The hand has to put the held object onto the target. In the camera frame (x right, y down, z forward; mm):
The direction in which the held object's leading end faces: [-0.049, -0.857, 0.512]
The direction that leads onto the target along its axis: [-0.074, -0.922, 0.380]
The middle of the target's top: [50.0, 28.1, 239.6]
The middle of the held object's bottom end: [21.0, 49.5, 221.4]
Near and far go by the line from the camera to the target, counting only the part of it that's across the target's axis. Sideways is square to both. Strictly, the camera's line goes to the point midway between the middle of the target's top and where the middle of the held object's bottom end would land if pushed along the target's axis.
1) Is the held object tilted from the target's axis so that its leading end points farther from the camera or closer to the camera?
farther

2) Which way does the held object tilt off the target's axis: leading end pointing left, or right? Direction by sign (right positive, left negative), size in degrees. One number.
0

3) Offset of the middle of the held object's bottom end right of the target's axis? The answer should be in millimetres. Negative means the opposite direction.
-28.9

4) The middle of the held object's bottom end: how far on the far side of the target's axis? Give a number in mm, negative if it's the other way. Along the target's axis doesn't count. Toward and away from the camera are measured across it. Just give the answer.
-13.8
